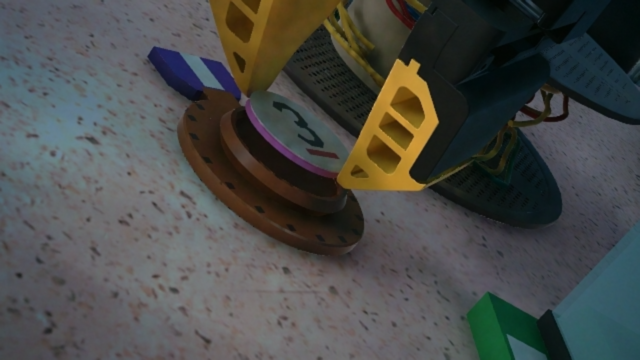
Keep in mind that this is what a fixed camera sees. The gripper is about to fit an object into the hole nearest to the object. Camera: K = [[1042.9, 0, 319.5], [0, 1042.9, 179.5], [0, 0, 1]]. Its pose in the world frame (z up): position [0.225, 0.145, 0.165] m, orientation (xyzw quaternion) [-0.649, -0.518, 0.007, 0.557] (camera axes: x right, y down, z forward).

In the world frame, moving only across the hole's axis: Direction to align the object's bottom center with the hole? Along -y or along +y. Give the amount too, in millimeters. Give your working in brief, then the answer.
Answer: Move right ≈ 1.4 mm, along [0.75, 0.67, 0.00]
Move farther from the camera ≈ 1.8 mm, along [-0.67, 0.75, 0.00]
y: 1.4 × 0.67 + 1.8 × 0.75 = 2.3 mm
=> 2.3 mm +y
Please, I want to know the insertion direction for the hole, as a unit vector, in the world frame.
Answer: [0.00, 0.00, -1.00]
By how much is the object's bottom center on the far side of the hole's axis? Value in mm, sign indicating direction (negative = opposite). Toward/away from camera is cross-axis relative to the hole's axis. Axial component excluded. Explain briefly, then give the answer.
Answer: Bottom at (296, 137), hole at (290, 152)
Gap along the axis ≈ 6.0 mm
Pushed straight in, it lands at (285, 151)
Its miss has a component of 2.0 px closer to the camera
Scale that way ≈ 1.14 px/mm
Offset = 2.0 / 1.14 = 1.8 mm
=> -1.8
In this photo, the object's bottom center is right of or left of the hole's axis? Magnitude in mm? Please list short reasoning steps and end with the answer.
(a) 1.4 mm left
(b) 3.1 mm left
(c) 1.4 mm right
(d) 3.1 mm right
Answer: Bottom at (296, 137), hole at (290, 152)
Gap along the axis ≈ 6.0 mm
Pushed straight in, it lands at (285, 151)
Its miss has a component of 4.4 px left
Scale that way ≈ 3.04 px/mm
Offset = 4.4 / 3.04 = 1.4 mm
=> a
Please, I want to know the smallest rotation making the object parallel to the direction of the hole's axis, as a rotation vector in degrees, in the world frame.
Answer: [1, 1, 0]
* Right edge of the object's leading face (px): (344, 174)
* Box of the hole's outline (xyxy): [235, 109, 343, 196]
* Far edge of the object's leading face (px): (308, 121)
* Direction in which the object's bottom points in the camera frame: [-0.57, 0.73, 0.36]
